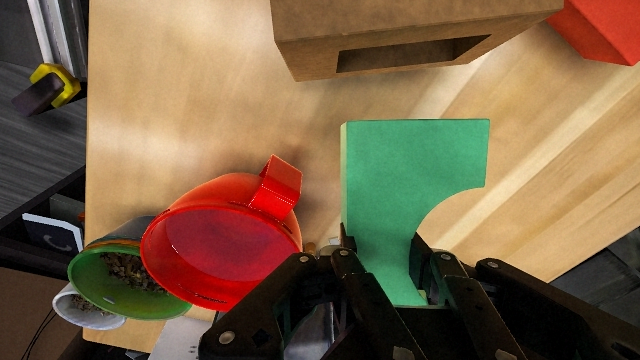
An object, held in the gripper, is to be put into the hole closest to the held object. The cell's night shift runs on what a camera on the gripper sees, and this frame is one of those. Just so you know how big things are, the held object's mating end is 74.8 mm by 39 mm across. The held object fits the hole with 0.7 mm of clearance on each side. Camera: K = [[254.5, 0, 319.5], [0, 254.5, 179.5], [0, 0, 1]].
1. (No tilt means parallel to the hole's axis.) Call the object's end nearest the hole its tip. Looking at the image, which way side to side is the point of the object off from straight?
Right
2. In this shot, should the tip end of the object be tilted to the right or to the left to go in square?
It should be tilted to the left.
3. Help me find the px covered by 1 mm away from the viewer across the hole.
0.5
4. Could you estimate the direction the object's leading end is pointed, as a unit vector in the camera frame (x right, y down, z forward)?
[-0.02, -0.99, -0.15]
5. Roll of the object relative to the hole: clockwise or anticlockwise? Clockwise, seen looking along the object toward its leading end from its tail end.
Clockwise
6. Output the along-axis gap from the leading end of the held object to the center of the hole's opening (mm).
37 mm
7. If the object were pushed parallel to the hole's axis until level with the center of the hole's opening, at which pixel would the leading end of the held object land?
(403, 55)
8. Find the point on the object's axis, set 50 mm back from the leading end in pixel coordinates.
(403, 203)
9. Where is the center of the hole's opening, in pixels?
(402, 56)
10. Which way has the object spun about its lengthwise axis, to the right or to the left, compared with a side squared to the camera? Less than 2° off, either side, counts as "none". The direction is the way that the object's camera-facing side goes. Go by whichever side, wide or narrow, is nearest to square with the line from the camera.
Right
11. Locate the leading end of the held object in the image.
(406, 121)
